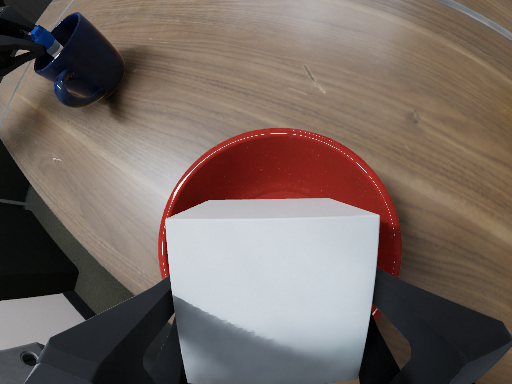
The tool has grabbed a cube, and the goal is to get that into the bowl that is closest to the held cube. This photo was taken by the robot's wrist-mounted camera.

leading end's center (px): [269, 257]
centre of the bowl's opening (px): [270, 253]
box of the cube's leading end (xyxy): [208, 197, 329, 308]
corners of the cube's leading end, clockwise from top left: [208, 200], [329, 197], [324, 306], [214, 308]
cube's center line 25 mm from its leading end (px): [271, 274]
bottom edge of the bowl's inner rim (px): [269, 362]
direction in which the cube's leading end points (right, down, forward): [0.03, -0.06, 1.00]
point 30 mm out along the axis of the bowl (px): [259, 257]

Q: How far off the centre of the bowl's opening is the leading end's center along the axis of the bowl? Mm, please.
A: Can't tell exactly when looking along the axis: probably 9 to 26 mm. A side view would settle it.
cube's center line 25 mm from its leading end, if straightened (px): [259, 262]
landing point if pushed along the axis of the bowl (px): [275, 255]

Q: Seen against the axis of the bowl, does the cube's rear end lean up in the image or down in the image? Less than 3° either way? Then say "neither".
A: down

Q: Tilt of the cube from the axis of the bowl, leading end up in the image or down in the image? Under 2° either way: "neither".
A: up

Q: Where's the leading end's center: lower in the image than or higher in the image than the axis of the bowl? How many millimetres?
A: 1.3 mm lower

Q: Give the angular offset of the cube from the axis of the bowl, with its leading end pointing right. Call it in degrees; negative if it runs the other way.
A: -12

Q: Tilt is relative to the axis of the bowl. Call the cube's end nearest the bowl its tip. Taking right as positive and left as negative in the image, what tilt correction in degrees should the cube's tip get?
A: 12°
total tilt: 17°
